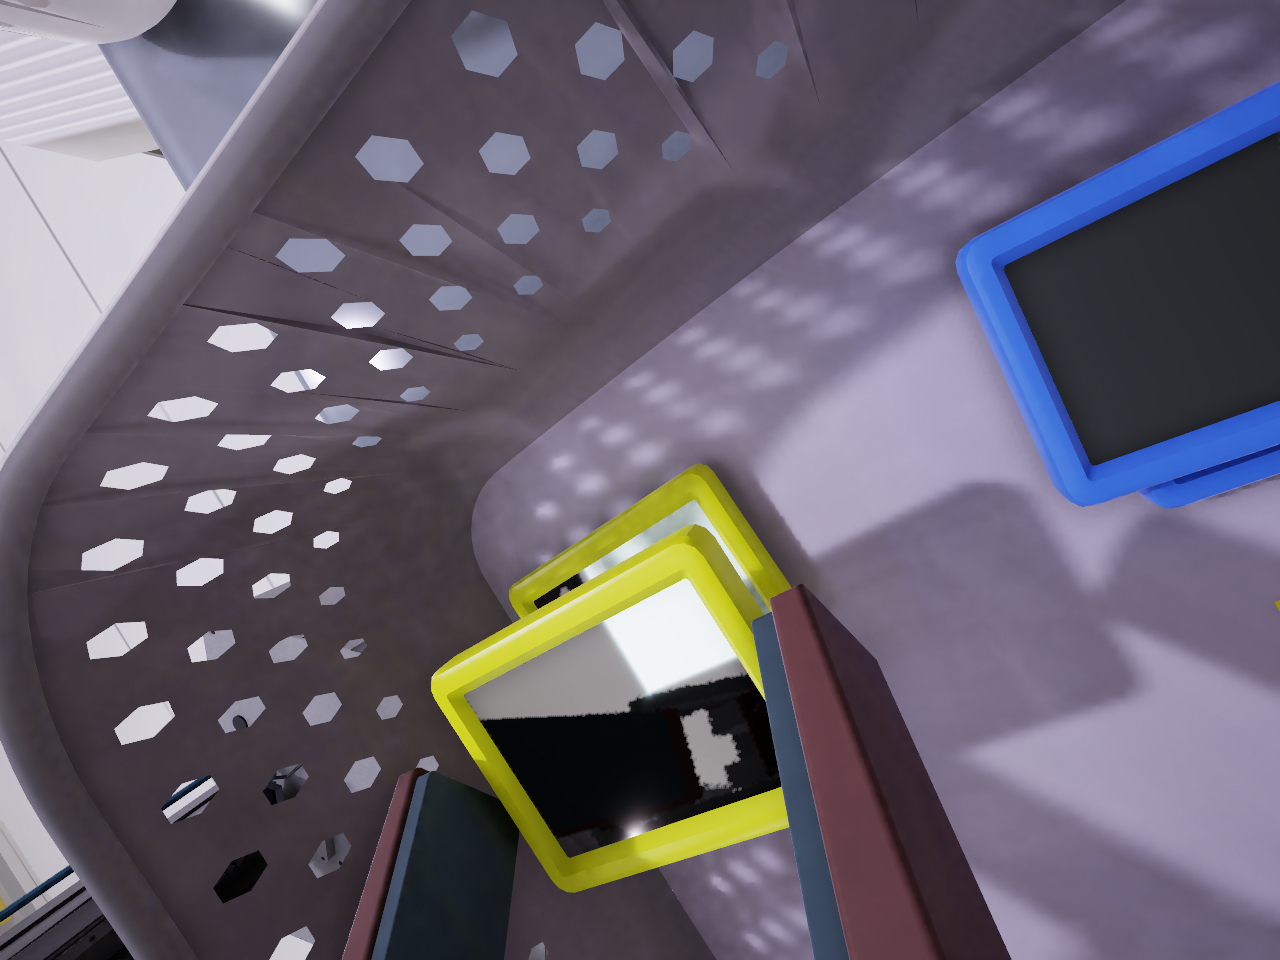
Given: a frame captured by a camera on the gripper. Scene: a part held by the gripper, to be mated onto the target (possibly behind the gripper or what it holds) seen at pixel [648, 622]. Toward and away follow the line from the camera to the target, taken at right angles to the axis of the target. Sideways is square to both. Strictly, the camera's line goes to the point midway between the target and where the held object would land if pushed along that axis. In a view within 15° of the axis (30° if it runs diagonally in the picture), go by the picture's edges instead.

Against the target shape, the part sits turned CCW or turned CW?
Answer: CW
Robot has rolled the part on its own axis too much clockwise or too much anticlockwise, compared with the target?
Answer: clockwise
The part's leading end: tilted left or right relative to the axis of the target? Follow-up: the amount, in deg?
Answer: 0°
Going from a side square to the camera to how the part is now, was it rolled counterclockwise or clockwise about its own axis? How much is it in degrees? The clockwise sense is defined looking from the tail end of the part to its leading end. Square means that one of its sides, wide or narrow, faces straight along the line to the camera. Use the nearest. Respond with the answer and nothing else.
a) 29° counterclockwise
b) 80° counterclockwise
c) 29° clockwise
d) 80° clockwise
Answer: c
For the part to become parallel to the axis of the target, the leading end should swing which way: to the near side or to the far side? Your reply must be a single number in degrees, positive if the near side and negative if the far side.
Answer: 0
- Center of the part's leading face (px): x=634, y=709
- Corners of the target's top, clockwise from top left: x=499, y=594, x=695, y=465, x=824, y=655, x=608, y=755
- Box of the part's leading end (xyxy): [447, 514, 866, 865]
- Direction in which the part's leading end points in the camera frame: [0.32, -0.22, 0.92]
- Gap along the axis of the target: 28.0 mm
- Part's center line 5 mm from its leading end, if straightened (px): x=623, y=728
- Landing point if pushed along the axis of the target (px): x=683, y=629
